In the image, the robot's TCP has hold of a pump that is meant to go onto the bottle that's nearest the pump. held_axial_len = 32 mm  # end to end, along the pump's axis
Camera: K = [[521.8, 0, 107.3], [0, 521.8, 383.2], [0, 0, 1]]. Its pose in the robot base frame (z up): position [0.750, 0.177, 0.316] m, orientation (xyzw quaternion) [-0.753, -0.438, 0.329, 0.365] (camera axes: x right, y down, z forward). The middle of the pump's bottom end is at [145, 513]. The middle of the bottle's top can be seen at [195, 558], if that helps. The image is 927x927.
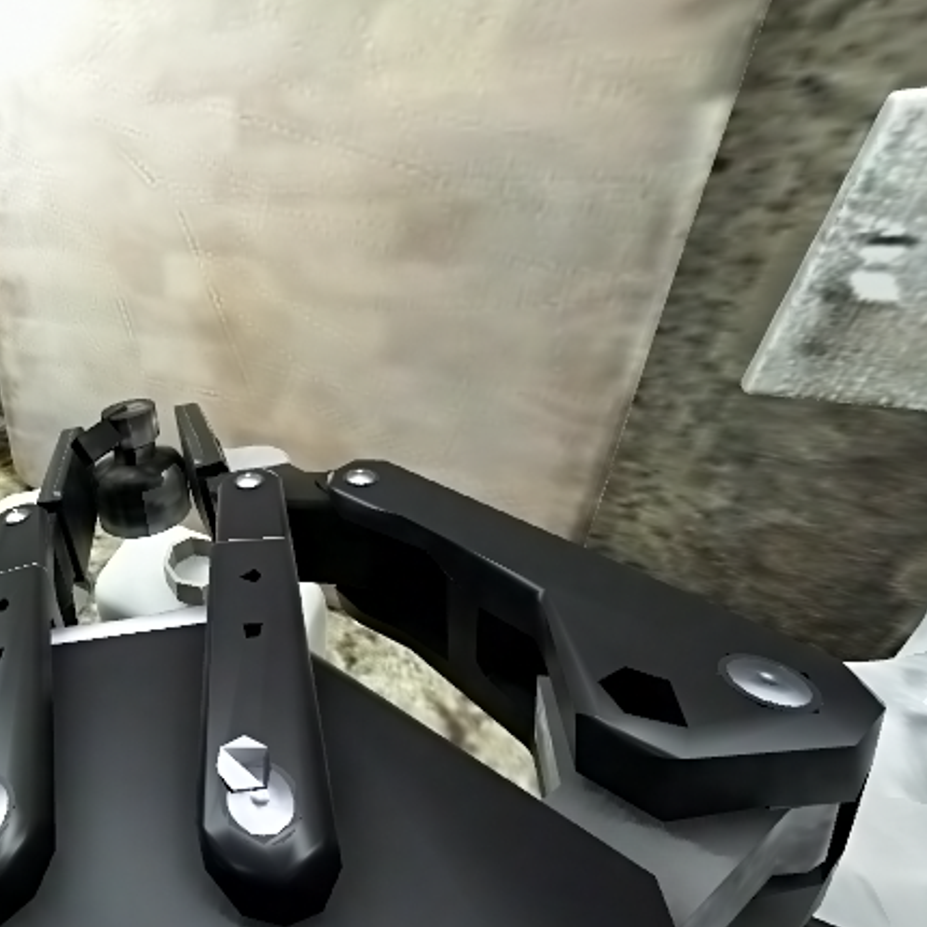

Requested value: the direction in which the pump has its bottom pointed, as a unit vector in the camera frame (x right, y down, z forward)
[0.17, 0.95, 0.27]

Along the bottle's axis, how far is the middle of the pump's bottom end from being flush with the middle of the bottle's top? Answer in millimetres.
24.9 mm

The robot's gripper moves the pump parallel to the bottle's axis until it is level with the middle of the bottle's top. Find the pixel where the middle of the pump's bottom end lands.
[157, 573]

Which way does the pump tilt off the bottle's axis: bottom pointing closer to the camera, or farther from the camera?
Closer

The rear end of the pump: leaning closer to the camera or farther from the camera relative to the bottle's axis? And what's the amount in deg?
16 degrees farther

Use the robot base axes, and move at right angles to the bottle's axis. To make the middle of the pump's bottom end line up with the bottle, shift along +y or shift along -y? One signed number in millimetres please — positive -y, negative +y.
-12.3

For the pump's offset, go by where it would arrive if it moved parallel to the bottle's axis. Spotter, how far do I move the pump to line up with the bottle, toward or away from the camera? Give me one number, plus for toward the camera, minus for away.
-3.2 mm

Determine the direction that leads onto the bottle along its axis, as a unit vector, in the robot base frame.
[0.00, 0.00, -1.00]

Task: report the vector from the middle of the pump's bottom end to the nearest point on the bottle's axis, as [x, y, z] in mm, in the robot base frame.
[1.7, 12.3, 0.0]
